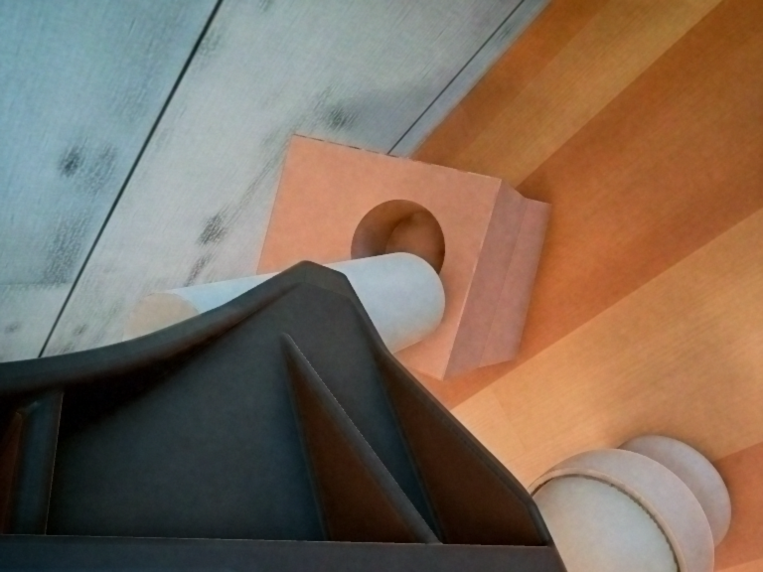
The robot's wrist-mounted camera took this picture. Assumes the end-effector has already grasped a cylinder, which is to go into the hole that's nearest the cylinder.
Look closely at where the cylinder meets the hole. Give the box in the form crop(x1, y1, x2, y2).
crop(280, 150, 570, 440)
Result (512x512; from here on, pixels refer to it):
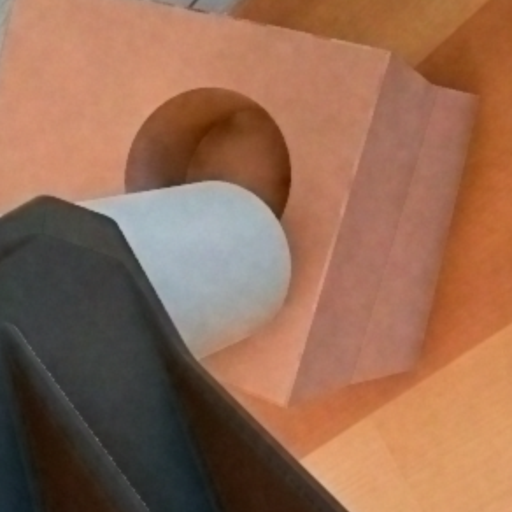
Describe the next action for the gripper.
Swing the cylinder's back end 9° toward the top of the picture and 5° toward the viewer, pivoting on its leading end. Move the cylinder 14.7 mm toward the top of the picture and 5.6 mm away from the viewer. Then slide it straight in.
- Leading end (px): [217, 261]
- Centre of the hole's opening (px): [204, 177]
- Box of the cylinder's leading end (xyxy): [149, 180, 291, 340]
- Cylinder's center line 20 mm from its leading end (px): [158, 279]
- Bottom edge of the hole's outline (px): [194, 267]
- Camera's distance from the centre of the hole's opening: 18.7 cm
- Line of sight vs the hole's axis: 24°
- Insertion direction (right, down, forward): [0.42, 0.03, 0.91]
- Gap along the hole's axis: 2.8 mm
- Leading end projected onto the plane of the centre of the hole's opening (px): [224, 261]
